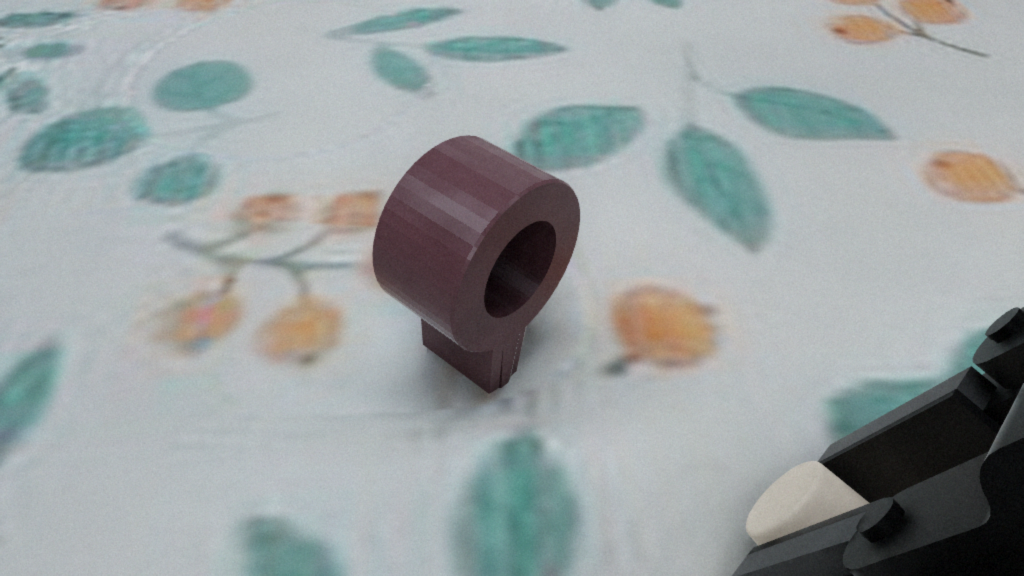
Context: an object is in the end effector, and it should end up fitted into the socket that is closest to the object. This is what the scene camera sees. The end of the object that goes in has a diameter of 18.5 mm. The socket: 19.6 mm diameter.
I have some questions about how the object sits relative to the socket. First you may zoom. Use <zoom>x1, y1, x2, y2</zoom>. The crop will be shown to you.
<zoom>420, 116, 880, 576</zoom>
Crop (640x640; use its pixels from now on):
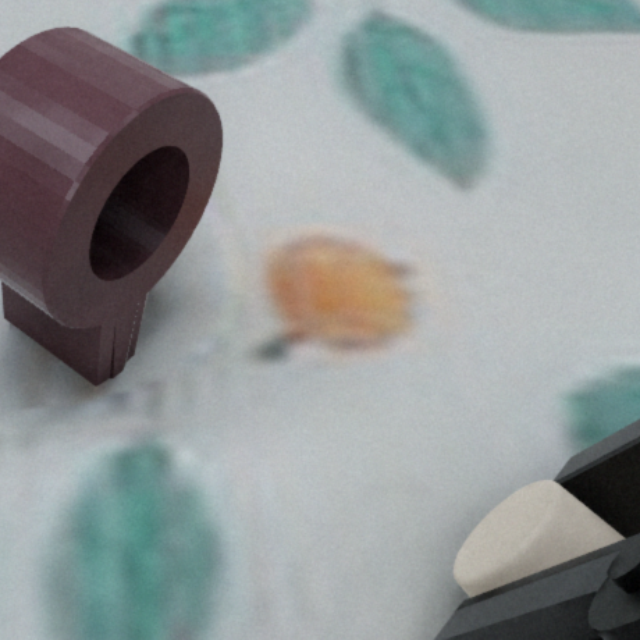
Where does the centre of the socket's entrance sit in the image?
x=141, y=214
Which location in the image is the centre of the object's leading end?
x=502, y=528
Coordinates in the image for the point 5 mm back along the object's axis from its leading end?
x=536, y=561
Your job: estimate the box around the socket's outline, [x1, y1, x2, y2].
[89, 145, 189, 280]
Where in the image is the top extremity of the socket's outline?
x=182, y=150
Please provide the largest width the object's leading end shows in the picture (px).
142
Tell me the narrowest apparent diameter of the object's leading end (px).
47
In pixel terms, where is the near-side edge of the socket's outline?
x=111, y=192
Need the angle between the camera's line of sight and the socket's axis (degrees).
63
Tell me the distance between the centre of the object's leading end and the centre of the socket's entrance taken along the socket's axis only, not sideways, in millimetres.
54.6
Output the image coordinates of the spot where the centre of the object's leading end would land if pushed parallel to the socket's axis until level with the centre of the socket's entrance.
x=138, y=285
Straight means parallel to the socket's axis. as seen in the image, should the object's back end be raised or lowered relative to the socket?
it should be raised.
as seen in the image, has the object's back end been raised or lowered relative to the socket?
it's been lowered.
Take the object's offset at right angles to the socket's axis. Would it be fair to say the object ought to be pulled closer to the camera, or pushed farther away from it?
pulled
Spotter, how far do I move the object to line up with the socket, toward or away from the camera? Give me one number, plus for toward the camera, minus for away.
+10.9 mm
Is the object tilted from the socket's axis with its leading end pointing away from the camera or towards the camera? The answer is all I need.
towards
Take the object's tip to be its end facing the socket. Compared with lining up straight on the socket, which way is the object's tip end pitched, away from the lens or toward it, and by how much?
Toward the lens, 19°
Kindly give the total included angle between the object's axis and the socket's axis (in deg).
22
